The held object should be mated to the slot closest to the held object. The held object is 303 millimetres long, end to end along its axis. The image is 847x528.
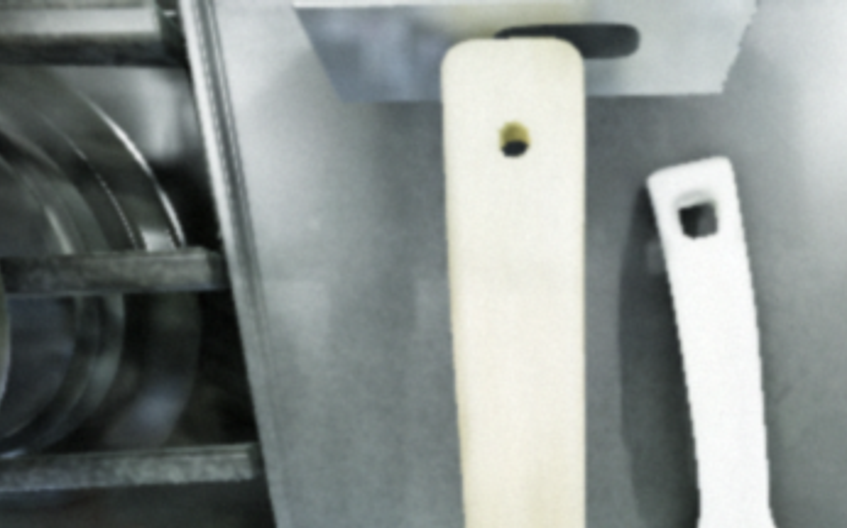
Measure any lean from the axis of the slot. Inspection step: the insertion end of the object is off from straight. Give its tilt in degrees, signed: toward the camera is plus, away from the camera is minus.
6°
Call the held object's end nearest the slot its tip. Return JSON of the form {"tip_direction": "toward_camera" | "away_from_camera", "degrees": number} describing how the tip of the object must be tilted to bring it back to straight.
{"tip_direction": "away_from_camera", "degrees": 6}
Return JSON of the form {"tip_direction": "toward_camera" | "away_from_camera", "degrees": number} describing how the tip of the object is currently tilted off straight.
{"tip_direction": "toward_camera", "degrees": 6}
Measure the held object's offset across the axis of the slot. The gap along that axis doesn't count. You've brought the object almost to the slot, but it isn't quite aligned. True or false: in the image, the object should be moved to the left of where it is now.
False
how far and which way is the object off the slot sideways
10.2 mm left
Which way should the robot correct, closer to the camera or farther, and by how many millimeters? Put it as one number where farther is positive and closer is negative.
+1.2 mm
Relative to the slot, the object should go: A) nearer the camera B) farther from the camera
B
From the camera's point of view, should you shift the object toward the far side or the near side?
The far side
